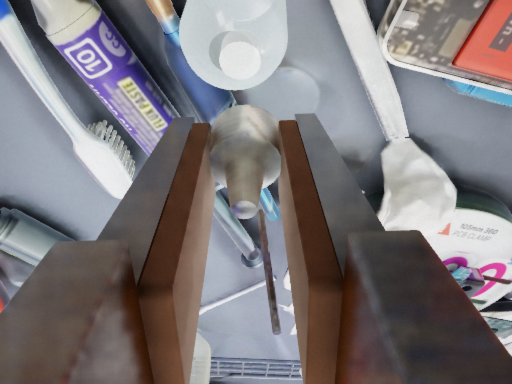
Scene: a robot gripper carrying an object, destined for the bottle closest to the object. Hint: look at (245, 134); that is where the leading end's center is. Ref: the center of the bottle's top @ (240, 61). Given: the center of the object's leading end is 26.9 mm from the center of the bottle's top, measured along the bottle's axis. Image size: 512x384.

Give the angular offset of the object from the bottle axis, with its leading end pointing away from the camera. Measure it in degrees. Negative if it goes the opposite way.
1
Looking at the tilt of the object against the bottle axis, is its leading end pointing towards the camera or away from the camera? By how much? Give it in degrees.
away, 1°
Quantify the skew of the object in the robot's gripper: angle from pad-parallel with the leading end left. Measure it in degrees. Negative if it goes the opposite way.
-1
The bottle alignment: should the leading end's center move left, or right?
left
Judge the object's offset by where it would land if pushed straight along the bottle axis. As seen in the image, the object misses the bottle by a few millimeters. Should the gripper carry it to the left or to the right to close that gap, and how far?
To the left, 2 mm
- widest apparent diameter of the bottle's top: 42 px
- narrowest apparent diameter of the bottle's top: 38 px
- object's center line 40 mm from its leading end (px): (240, 328)
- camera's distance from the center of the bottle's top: 10.7 cm
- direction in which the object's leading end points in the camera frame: [0.00, -0.69, 0.72]
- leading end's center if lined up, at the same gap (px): (234, 132)
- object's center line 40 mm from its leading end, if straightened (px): (236, 332)
